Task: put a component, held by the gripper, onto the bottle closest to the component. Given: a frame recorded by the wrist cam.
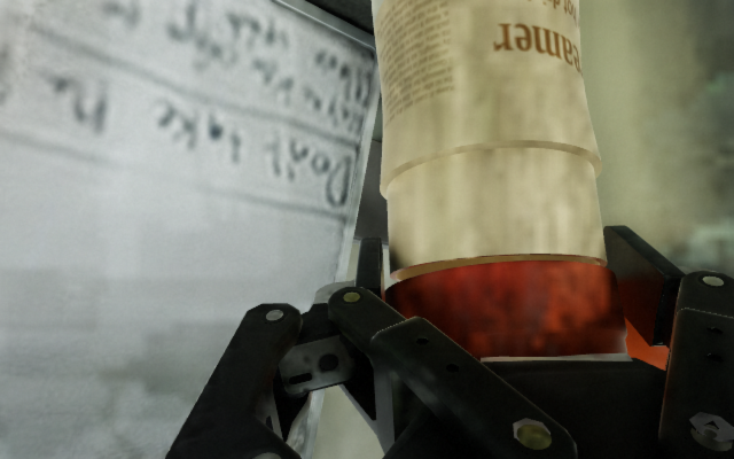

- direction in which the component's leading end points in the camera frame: [-0.03, -0.94, 0.33]
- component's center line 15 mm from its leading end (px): x=498, y=334

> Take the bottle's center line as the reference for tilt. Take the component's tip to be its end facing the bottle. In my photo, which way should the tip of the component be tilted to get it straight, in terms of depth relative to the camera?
Toward the camera

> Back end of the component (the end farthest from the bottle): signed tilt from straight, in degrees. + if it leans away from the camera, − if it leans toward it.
-5°

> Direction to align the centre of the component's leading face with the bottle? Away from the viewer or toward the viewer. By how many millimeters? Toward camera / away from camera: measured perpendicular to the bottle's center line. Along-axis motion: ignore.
Unclear from this view: somewhere between 9.0 mm toward and 4.0 mm away. I'd look again from closer, or from another side.
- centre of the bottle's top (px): x=491, y=273
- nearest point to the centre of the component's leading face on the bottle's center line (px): x=492, y=288

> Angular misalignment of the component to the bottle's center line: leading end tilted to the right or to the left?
left
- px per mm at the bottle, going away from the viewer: 0.4
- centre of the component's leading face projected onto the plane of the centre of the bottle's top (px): x=491, y=275
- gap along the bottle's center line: 4.8 mm
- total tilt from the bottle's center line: 5°
